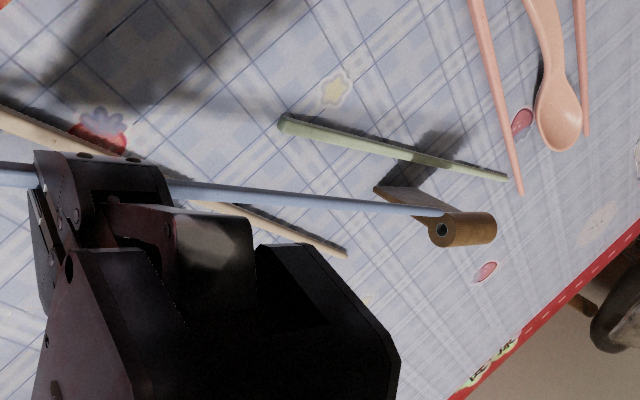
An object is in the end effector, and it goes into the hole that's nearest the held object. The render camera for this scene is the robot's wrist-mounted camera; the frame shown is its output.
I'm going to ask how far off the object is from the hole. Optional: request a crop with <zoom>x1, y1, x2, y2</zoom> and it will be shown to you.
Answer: <zoom>380, 170, 480, 270</zoom>
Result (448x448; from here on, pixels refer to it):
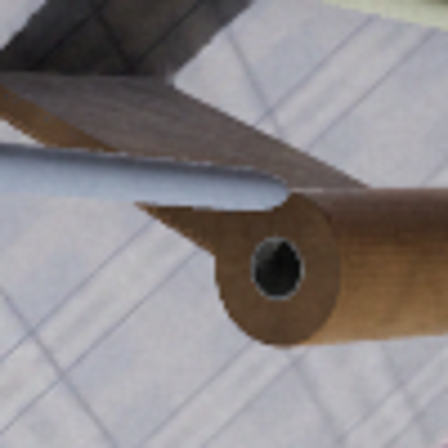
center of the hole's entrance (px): (276, 268)
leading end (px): (286, 192)
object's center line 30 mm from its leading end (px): (113, 176)
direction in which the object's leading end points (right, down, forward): [0.81, 0.07, 0.59]
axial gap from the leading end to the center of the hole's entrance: 0.9 mm
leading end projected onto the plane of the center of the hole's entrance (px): (291, 192)
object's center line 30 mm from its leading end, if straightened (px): (125, 194)

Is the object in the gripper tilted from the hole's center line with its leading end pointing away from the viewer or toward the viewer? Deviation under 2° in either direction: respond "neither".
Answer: toward

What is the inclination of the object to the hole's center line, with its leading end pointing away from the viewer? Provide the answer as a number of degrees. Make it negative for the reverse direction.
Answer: -4

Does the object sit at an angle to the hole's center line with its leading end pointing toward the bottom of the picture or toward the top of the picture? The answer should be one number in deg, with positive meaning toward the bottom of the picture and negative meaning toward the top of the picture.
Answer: 4

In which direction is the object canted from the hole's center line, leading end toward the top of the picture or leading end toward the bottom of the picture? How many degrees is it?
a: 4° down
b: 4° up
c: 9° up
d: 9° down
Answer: a

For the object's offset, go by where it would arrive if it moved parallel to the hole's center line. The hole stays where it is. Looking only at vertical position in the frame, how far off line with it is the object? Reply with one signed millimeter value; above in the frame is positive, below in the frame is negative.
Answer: +9.4 mm

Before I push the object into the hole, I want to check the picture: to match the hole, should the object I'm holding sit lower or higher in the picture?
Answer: lower

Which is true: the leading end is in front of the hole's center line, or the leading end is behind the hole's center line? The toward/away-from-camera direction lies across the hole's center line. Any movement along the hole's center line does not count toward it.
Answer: in front

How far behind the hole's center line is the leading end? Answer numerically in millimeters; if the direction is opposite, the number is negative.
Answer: -2.7
